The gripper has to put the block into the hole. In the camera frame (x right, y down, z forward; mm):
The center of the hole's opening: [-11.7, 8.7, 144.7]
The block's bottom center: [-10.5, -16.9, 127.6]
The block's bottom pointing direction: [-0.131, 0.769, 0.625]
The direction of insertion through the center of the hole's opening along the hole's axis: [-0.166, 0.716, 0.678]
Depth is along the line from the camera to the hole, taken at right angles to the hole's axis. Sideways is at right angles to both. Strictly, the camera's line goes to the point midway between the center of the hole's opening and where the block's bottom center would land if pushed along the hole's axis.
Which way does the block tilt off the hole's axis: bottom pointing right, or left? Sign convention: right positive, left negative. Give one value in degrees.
+2
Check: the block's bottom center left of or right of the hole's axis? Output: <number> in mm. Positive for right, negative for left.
-4
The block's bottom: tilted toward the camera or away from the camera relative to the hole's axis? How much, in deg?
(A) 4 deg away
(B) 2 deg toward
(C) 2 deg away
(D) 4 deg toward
D
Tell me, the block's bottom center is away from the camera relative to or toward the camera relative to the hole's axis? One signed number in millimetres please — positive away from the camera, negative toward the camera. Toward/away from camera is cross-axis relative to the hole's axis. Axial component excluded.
+5
